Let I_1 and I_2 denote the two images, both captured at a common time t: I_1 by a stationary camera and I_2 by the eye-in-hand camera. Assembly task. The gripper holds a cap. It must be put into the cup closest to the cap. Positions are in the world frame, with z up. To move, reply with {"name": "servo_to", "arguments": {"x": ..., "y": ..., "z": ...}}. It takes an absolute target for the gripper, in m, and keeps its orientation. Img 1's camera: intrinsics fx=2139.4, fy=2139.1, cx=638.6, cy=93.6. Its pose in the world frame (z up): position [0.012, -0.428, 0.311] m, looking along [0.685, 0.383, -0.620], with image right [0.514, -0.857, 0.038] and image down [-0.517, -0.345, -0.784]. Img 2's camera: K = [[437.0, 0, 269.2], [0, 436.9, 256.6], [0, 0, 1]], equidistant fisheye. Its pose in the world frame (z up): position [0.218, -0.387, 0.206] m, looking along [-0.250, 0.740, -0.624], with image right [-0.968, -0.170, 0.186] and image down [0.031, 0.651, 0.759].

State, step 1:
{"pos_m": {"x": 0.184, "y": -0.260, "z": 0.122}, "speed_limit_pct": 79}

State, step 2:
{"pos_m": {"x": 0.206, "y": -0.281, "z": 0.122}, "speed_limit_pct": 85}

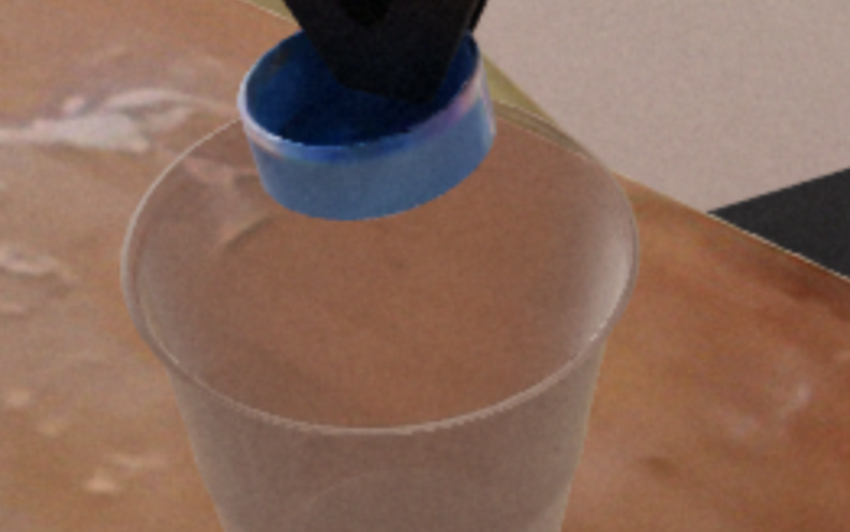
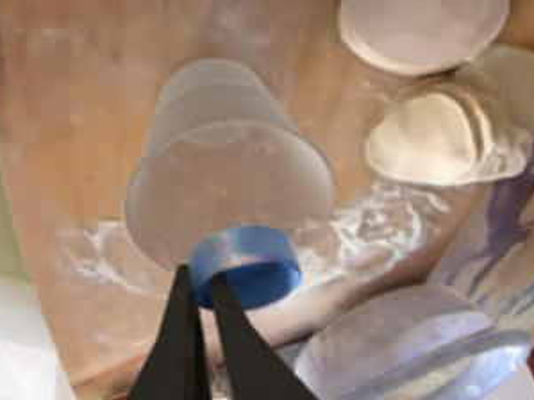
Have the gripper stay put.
{"name": "servo_to", "arguments": {"x": 0.206, "y": -0.281, "z": 0.122}}
